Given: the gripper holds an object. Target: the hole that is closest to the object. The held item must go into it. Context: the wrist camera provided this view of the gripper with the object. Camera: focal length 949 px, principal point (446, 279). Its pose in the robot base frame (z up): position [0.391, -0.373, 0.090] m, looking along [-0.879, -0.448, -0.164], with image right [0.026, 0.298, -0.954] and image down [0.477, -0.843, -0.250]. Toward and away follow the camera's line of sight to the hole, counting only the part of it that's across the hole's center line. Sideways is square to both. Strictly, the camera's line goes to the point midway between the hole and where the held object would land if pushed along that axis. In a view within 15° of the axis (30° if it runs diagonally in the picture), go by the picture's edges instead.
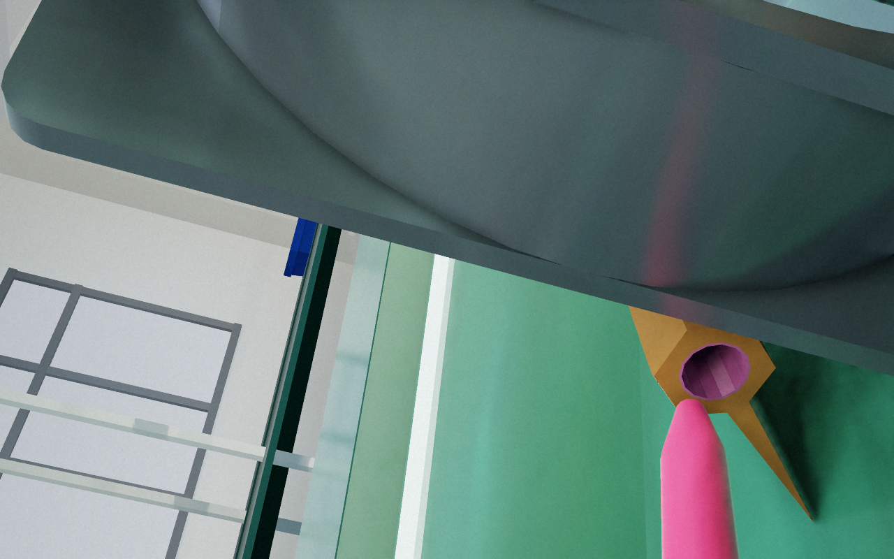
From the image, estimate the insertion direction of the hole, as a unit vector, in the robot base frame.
[-1.00, 0.03, 0.00]
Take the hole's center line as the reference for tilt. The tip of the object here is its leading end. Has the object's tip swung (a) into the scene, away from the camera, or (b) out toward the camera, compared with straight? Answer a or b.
a
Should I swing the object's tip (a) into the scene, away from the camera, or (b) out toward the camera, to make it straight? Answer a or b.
b
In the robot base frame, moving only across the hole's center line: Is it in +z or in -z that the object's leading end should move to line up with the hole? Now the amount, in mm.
-z, 3.3 mm
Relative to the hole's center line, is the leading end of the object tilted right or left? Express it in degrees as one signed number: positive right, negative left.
9
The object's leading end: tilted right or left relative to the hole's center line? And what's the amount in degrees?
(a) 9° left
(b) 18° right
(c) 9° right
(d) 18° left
c
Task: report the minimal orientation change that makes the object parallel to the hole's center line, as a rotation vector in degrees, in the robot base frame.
[0, 13, -1]
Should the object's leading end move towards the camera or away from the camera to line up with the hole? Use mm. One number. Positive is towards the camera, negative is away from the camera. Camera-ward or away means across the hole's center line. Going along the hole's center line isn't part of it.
0.7
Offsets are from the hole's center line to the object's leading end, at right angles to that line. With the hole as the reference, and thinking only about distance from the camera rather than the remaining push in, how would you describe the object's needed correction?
Closer to the camera
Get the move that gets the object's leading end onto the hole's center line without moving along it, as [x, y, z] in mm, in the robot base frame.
[0.1, 4.0, -3.3]
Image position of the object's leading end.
(690, 411)
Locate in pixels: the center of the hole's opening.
(714, 372)
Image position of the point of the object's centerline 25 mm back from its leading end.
(698, 528)
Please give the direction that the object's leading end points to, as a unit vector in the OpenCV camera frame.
[0.19, -0.42, 0.89]
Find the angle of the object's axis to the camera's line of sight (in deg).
33°
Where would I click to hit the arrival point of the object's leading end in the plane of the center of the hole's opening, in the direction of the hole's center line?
(681, 388)
